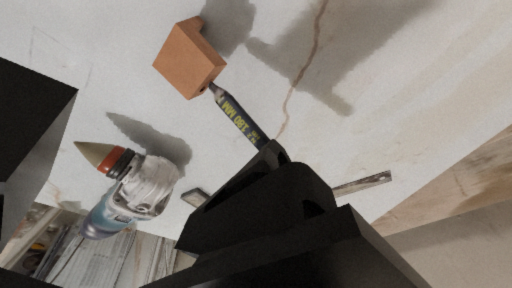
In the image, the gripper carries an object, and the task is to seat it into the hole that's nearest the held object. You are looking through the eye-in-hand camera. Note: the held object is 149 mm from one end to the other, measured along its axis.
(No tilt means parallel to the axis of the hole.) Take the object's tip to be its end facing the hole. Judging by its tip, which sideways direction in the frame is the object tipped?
Right

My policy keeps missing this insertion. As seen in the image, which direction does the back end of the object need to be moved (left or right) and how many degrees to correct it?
Right, 2 degrees

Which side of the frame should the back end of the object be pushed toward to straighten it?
Right

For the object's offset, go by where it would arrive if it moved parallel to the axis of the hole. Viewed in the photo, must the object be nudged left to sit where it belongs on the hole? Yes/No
Yes

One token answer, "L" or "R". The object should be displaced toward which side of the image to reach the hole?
L

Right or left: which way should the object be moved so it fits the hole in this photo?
left
